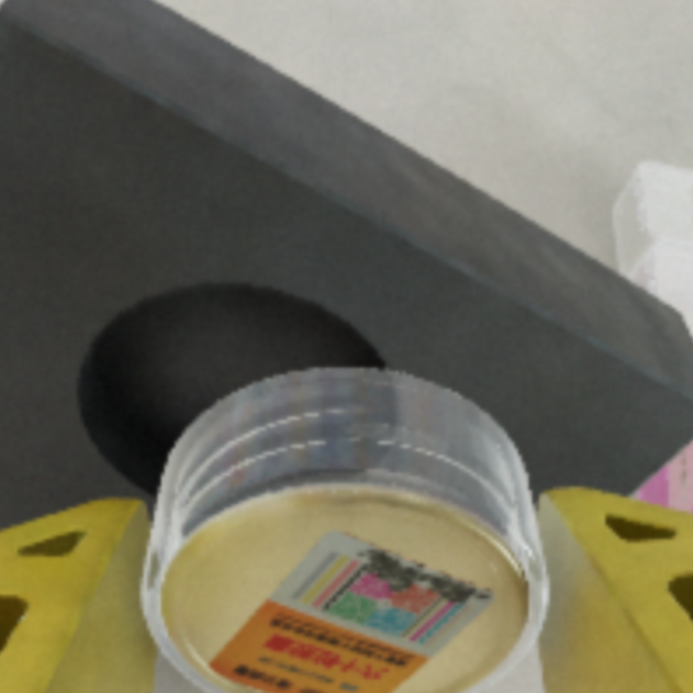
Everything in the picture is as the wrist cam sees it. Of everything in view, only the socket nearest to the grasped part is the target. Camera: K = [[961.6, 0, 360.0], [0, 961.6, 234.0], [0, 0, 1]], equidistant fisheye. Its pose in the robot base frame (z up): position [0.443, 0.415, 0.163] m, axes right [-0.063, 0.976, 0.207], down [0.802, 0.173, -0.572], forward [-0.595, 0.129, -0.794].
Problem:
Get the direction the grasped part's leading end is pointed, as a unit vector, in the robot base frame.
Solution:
[-0.90, 0.02, -0.43]
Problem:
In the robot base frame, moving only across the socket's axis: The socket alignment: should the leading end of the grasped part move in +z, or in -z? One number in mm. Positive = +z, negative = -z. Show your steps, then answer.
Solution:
Move right ≈ -12.9 mm, along [-0.05, 0.99, 0.12]
Move away from the camera ≈ 4.4 mm, along [0.36, 0.13, -0.92]
z: -12.9 × 0.12 + 4.4 × -0.92 = -5.6 mm
Final answer: -5.6
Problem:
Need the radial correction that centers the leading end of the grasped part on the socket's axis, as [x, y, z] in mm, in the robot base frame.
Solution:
[2.2, -12.3, -5.5]
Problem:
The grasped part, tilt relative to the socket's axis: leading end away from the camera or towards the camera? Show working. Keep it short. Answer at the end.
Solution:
Leading end at (344, 513)
10 mm back along its center line: (345, 584)
If it were straight, that would be at (345, 589)
The difference has a component of 4.6 px towards the camera
At about 5.99 px/mm, that's 4.6 / 5.99 = 0.8 mm
Its tail end leans asin(0.8 / 10) = 5° that way, so its leading end points away from the camera
Final answer: away
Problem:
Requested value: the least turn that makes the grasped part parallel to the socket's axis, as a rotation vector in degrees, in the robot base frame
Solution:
[0, 4, 1]
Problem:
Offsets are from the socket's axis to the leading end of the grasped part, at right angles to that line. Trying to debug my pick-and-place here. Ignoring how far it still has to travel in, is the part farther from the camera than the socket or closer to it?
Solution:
Closer
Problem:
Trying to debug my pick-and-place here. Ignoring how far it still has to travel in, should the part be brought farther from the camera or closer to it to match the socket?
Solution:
Farther
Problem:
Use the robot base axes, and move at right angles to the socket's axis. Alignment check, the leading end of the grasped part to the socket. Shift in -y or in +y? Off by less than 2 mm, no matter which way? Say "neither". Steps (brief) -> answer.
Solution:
Move right ≈ -12.9 mm, along [-0.05, 0.99, 0.12]
Move away from the camera ≈ 4.4 mm, along [0.36, 0.13, -0.92]
y: -12.9 × 0.99 + 4.4 × 0.13 = -12.2 mm
Final answer: -y
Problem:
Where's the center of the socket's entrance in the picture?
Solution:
(236, 414)
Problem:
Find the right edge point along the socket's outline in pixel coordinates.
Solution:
(396, 424)
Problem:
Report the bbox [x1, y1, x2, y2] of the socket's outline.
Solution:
[78, 283, 397, 519]
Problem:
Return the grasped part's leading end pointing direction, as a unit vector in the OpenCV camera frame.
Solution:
[-0.02, -0.47, 0.88]
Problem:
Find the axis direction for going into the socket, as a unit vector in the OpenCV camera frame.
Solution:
[-0.02, -0.54, 0.84]
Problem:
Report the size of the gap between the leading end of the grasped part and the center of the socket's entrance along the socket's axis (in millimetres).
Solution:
18.7 mm
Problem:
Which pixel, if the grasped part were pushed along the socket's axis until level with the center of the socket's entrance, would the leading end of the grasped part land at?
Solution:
(344, 395)
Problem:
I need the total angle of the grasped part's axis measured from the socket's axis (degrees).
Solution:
4°
